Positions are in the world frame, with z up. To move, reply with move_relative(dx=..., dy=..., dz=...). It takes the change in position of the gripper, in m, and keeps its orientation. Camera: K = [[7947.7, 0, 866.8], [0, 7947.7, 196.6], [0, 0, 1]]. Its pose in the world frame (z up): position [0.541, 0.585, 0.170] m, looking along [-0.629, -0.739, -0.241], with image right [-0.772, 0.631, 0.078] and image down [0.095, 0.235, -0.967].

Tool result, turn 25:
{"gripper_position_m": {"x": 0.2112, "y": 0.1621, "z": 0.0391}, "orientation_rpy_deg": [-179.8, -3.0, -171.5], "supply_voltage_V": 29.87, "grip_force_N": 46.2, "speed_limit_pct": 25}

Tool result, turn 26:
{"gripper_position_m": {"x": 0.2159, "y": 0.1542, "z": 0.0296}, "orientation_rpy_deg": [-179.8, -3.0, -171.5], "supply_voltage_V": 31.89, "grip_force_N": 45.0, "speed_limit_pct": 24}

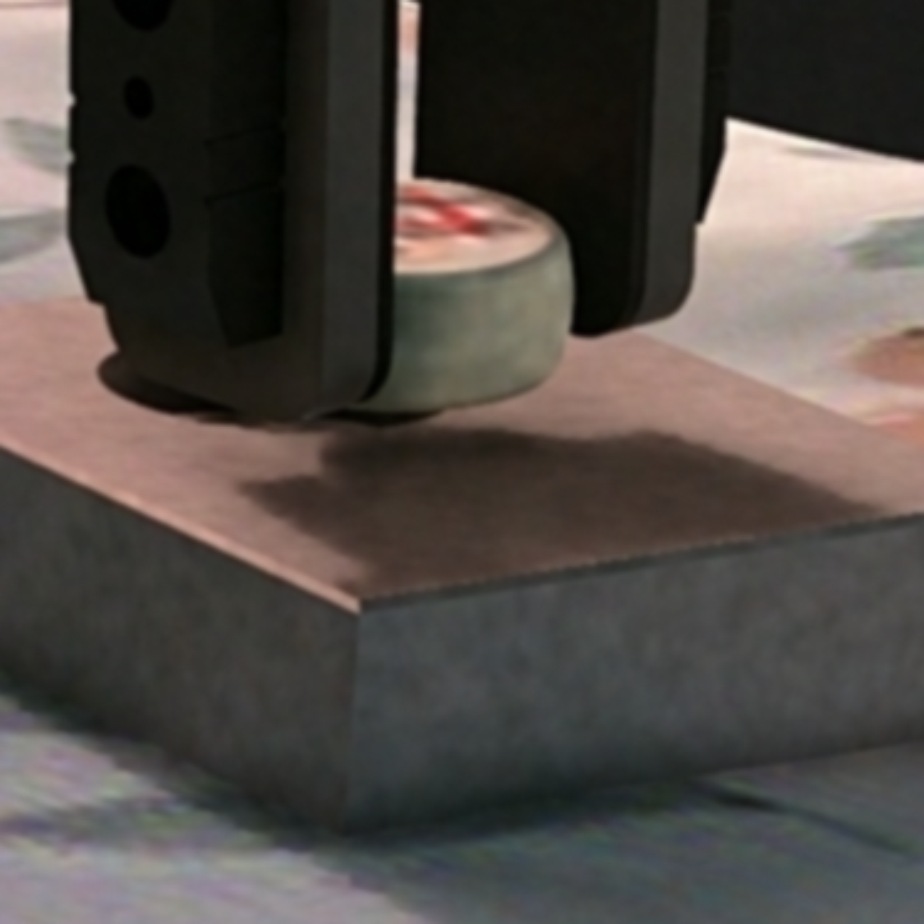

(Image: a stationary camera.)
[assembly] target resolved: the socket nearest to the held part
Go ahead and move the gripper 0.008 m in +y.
move_relative(dx=0.0000, dy=0.0080, dz=0.0000)

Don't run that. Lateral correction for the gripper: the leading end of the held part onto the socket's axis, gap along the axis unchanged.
move_relative(dx=0.0021, dy=-0.0105, dz=0.0000)

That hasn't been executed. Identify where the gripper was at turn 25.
{"x": 0.2112, "y": 0.1621, "z": 0.0391}
